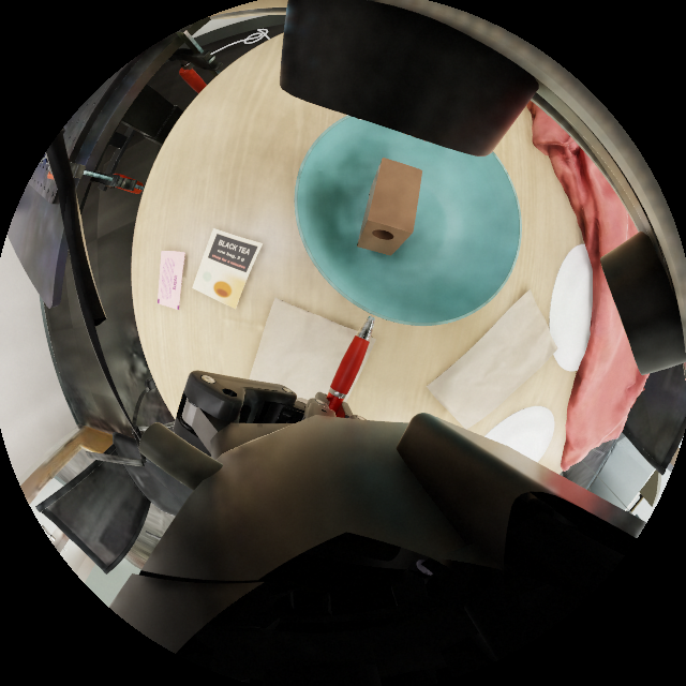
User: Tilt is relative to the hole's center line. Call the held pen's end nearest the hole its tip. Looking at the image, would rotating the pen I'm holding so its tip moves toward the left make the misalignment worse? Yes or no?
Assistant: No
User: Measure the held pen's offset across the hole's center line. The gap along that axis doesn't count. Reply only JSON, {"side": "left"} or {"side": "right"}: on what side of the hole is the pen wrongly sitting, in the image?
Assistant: {"side": "right"}
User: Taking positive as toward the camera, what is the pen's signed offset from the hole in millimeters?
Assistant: -3.0 mm
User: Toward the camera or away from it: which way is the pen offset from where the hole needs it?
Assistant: Away
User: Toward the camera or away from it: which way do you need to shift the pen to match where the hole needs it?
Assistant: Toward
